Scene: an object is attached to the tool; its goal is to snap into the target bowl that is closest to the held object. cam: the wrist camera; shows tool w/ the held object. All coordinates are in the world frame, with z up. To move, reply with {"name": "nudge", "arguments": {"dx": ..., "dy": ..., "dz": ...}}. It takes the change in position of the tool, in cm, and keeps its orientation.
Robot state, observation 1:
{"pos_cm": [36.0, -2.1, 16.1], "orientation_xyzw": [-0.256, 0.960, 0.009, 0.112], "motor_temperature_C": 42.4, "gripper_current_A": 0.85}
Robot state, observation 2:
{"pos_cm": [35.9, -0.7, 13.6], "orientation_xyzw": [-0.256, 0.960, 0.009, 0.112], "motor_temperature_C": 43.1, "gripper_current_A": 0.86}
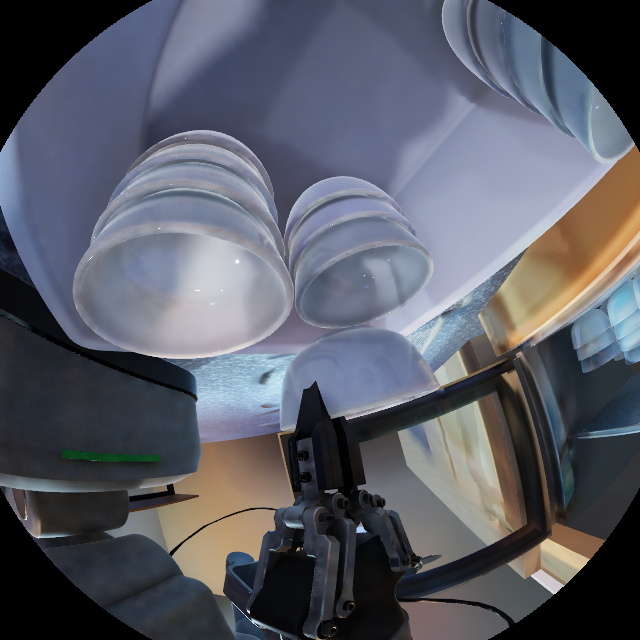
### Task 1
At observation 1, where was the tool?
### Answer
[36.0, -2.1, 16.1]

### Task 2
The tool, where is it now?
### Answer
[35.9, -0.7, 13.6]

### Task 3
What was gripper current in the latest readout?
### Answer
0.86 A
